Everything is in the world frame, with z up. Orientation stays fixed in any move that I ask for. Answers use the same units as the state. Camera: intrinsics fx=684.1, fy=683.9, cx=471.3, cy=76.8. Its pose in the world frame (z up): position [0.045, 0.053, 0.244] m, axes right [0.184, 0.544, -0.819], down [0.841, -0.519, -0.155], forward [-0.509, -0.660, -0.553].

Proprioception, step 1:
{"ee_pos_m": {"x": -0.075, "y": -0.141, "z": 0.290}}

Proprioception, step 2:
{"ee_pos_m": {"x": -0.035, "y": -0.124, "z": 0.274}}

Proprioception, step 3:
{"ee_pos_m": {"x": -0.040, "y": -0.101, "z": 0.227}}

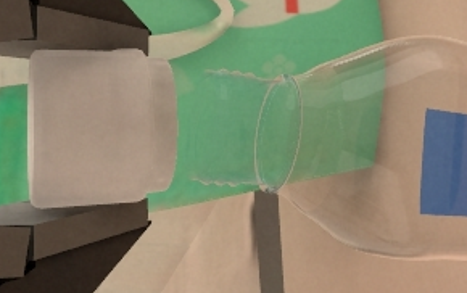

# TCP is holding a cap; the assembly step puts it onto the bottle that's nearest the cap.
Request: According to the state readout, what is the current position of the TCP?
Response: {"x": -0.040, "y": -0.101, "z": 0.227}
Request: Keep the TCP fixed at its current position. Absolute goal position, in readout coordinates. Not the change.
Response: {"x": -0.040, "y": -0.101, "z": 0.227}
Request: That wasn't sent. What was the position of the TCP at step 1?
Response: {"x": -0.075, "y": -0.141, "z": 0.290}
